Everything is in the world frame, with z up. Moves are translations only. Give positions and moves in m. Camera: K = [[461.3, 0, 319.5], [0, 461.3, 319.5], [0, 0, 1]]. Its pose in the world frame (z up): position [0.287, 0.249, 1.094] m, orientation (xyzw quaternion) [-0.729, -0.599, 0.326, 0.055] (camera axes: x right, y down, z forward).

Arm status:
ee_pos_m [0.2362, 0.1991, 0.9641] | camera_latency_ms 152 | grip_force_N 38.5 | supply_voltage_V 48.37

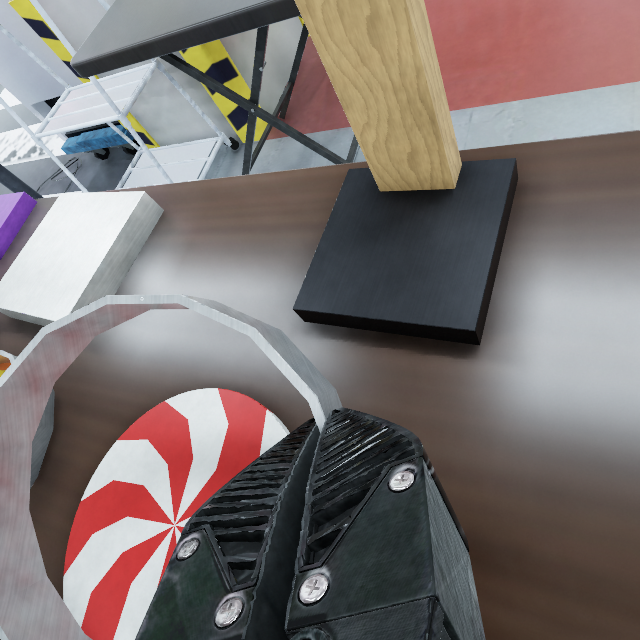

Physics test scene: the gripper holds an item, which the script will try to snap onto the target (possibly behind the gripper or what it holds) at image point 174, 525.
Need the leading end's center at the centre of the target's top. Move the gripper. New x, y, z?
[0.2389, 0.1663, 0.9246]
